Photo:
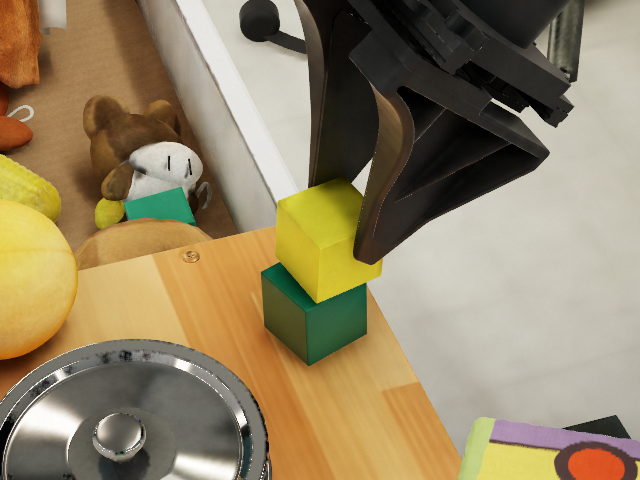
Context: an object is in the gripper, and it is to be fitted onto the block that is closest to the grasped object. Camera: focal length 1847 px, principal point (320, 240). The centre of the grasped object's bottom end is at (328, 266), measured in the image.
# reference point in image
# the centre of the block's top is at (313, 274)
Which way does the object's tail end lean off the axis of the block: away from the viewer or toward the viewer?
Toward
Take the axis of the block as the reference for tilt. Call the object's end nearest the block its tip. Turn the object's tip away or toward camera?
toward
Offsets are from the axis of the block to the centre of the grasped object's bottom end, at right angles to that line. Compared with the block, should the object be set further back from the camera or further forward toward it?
Further forward
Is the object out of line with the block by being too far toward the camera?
No
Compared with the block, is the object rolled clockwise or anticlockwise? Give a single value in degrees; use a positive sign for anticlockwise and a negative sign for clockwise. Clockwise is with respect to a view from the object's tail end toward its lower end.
-4.0
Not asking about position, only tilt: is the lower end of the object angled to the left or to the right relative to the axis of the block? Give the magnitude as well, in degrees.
Left, 4.1°
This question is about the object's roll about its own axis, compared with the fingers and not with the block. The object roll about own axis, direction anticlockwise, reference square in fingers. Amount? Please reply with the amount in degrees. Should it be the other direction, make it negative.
1.4
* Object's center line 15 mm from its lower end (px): (330, 237)
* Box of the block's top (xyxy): [259, 239, 367, 312]
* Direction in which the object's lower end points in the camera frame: [-0.05, 0.72, 0.69]
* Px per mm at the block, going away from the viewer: 1.8
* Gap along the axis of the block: 0.0020 m
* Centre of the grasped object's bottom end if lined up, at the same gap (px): (313, 270)
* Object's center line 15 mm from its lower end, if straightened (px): (327, 236)
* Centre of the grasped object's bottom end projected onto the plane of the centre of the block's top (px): (328, 270)
